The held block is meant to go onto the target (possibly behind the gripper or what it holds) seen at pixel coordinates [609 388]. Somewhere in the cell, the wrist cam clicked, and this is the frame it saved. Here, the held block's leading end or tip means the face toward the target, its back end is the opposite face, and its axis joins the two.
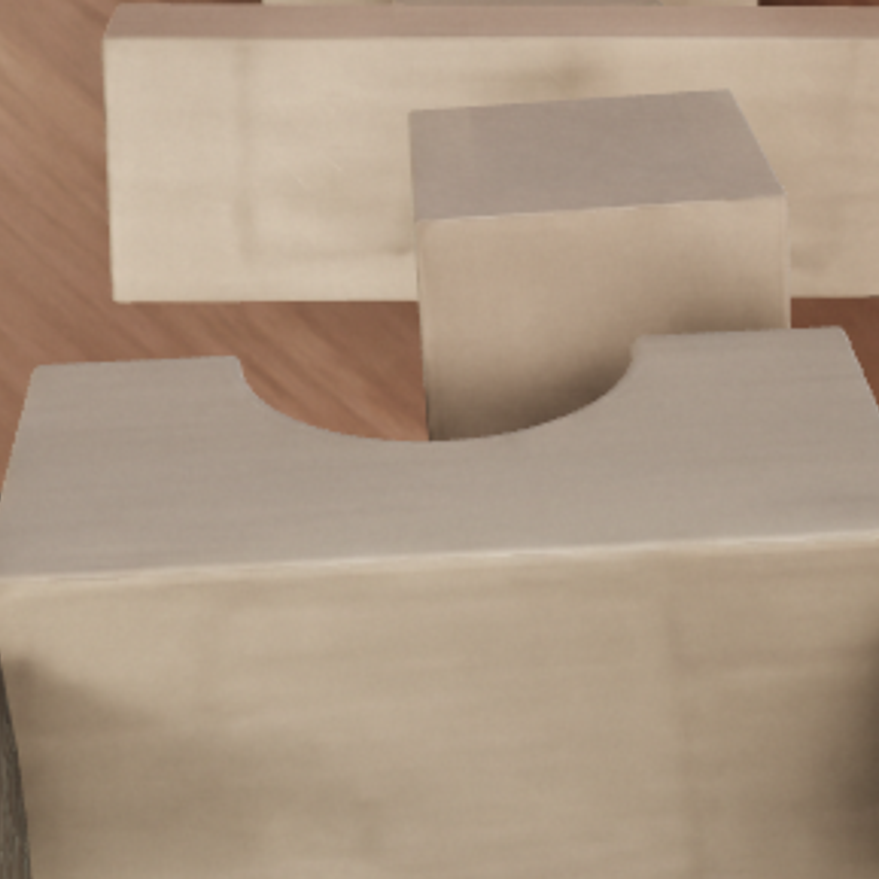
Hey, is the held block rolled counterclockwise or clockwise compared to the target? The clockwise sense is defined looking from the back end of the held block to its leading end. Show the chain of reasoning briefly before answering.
Across its leading end, its midline runs from (50, 527) to (837, 486)
Matched to the target, that would run from (51, 537) to (837, 477)
So it's rolled about 2° clockwise
Final answer: Clockwise

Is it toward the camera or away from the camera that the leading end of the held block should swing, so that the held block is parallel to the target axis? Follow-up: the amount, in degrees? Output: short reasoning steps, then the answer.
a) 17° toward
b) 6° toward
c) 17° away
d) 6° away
If it were straight, the held block would be seen about 27° from end-on
It's seen about 33° from end-on
Its back end leans 33 - 27 = 6° away from the camera, so its leading end points toward the camera
Final answer: d

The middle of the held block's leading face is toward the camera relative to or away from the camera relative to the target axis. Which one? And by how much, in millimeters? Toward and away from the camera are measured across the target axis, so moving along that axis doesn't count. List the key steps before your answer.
Leading end at (446, 507), target at (609, 388)
Gap along the axis ≈ 4.3 mm
Pushed straight on, it lands at (444, 482)
Its miss has a component of 67.5 px away from the camera
Scale that way ≈ 11.55 px/mm
Offset = 67.5 / 11.55 = 5.8 mm
Final answer: 5.8 mm away

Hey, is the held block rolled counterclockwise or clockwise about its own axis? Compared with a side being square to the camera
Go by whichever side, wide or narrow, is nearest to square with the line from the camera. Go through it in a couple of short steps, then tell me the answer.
Across its leading end, its midline runs from (50, 527) to (837, 486)
Square to the camera, that would run from (51, 538) to (837, 476)
So it's rolled about 2° clockwise
Final answer: Clockwise

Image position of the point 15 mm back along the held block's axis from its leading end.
(455, 622)

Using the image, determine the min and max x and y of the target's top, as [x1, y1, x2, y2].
[408, 192, 799, 574]

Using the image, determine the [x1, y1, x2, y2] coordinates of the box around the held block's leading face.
[29, 321, 845, 682]

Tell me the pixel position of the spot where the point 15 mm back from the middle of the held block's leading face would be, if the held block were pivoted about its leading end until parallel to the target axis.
(453, 604)
